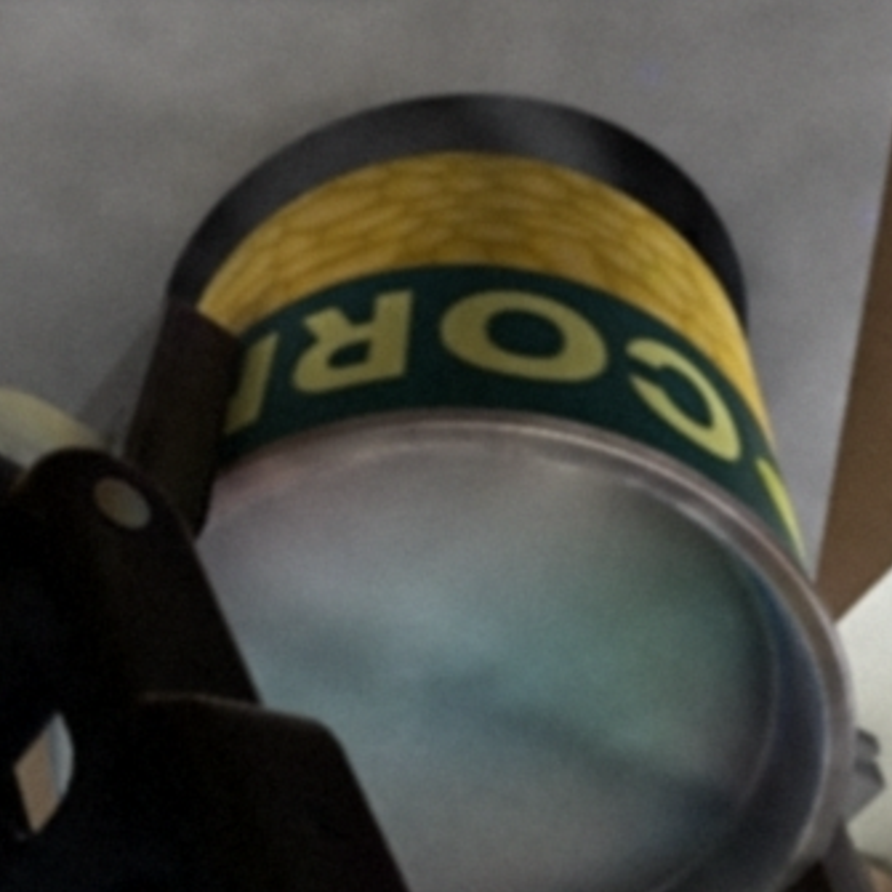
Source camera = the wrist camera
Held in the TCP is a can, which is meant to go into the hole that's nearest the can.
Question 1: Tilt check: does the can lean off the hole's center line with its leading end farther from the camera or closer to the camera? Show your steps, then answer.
If it were straight, the can would be seen about 38° from end-on
It's seen about 31° from end-on
Its back end leans 38 - 31 = 7° closer to the camera, so its leading end points farther from the camera
Answer: Farther
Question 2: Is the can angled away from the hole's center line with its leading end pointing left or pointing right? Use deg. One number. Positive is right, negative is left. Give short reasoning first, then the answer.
Leading end at (466, 416)
50 mm back along its center line: (458, 718)
If it were straight, that would be at (529, 766)
The difference has a component of 61.0 px left
At about 11.66 px/mm, that's 61.0 / 11.66 = 5.2 mm
Its back end leans asin(5.2 / 50) = 6° that way, so its leading end points right
Answer: 6
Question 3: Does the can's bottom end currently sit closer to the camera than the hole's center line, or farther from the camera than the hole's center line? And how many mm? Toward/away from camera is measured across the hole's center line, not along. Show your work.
Leading end at (466, 416), hole at (458, 358)
Gap along the axis ≈ 7.1 mm
Pushed straight in, it lands at (460, 378)
Its miss has a component of 20.3 px farther from the camera
Scale that way ≈ 7.03 px/mm
Offset = 20.3 / 7.03 = 2.9 mm
Answer: Farther, 2.9 mm
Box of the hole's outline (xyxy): [154, 93, 745, 580]
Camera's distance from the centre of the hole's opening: 19.8 cm
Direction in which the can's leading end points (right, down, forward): [-0.04, -0.41, 0.91]
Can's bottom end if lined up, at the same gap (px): (465, 395)
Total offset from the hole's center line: 2.9 mm
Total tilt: 10°
